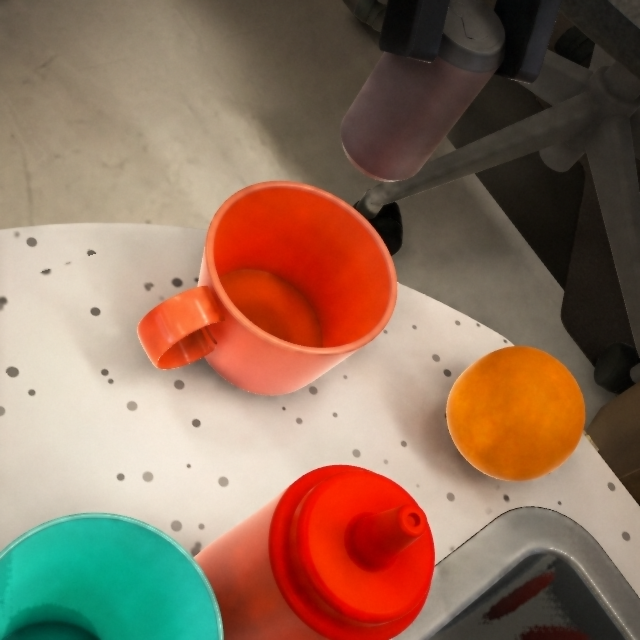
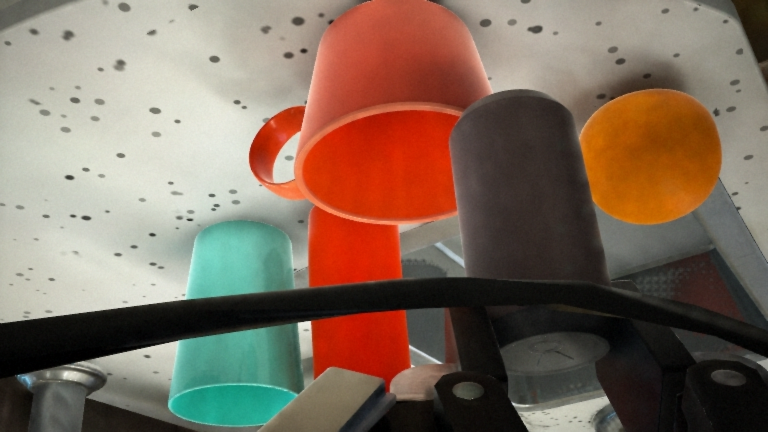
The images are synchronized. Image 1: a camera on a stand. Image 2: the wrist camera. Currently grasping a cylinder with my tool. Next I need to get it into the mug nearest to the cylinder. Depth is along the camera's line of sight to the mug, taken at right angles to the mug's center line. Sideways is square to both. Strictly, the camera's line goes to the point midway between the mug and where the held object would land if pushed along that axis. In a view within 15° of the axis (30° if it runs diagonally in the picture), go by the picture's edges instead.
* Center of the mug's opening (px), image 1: (304, 264)
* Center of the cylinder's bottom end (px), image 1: (376, 150)
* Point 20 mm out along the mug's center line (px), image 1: (331, 225)
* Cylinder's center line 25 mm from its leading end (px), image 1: (415, 95)
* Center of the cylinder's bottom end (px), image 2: (509, 121)
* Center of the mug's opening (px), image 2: (404, 171)
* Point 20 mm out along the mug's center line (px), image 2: (409, 237)
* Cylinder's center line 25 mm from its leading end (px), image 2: (526, 220)
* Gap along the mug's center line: 12.2 mm
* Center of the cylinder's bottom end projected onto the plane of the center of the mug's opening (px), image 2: (502, 78)
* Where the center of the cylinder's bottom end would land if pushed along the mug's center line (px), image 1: (360, 175)

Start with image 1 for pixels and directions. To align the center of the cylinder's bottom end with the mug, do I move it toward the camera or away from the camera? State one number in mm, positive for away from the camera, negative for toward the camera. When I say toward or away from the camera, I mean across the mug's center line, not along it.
-42.5

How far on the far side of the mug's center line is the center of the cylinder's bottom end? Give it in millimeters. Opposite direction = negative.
42.5

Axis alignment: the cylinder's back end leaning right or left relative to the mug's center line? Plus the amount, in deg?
1 degree right
